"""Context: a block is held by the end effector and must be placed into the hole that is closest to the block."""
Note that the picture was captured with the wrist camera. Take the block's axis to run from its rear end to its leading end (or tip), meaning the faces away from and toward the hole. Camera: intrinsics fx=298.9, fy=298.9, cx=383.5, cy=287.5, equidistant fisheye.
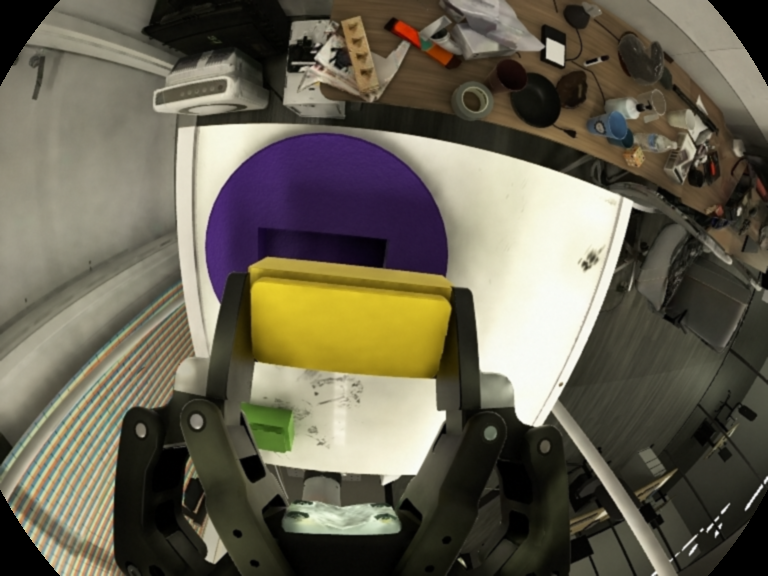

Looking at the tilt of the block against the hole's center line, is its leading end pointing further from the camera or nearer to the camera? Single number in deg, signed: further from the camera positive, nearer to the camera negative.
9
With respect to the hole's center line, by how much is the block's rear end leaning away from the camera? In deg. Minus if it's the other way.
-9
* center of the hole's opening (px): (319, 265)
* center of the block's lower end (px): (350, 308)
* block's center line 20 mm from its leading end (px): (348, 329)
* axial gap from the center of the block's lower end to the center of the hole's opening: 46.2 mm
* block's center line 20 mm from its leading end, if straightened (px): (347, 338)
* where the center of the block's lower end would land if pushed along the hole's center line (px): (354, 265)
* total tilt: 9°
